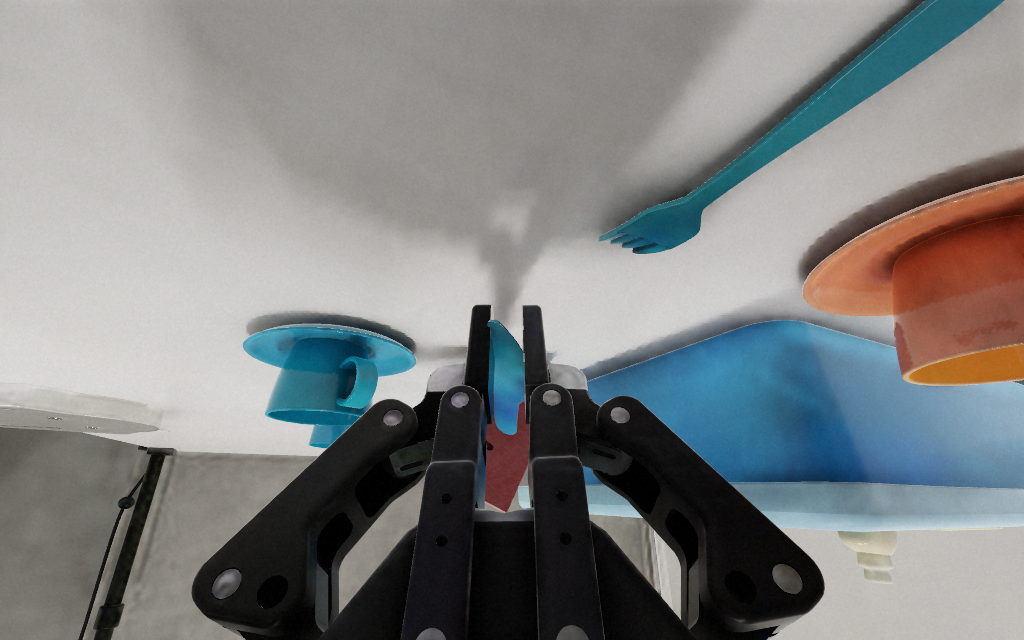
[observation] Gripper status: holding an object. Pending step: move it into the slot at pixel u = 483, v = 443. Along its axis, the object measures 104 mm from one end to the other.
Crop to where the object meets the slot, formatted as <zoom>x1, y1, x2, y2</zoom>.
<zoom>460, 370, 560, 470</zoom>
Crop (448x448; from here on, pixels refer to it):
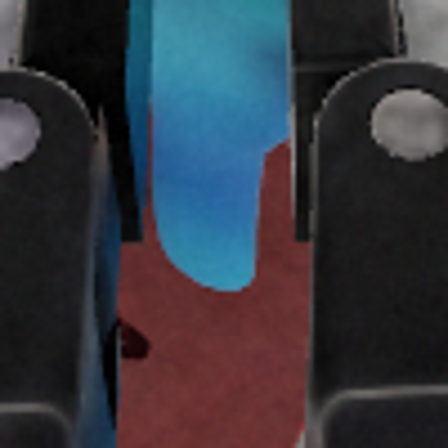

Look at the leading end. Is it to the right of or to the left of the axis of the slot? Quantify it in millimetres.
9 mm right

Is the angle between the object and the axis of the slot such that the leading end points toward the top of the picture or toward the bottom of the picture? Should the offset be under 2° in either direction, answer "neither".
down

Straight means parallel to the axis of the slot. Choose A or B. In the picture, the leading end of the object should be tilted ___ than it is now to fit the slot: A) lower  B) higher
B

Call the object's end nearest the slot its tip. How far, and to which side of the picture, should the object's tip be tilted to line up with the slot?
8° to the left

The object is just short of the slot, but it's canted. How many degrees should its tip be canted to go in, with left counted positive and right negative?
+8°

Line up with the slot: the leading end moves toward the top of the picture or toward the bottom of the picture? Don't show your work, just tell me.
down

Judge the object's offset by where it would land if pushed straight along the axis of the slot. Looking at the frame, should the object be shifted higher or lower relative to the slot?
Lower
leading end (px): (206, 277)
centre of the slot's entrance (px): (104, 330)
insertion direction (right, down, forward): [-0.16, 0.37, 0.92]
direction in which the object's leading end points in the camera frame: [-0.01, 0.54, 0.84]
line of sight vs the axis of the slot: 8°

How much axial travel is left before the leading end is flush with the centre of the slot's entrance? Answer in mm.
Unclear when looking along the axis: roughly 17 to 45 mm. A look from the side would settle it.
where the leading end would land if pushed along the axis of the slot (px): (173, 308)
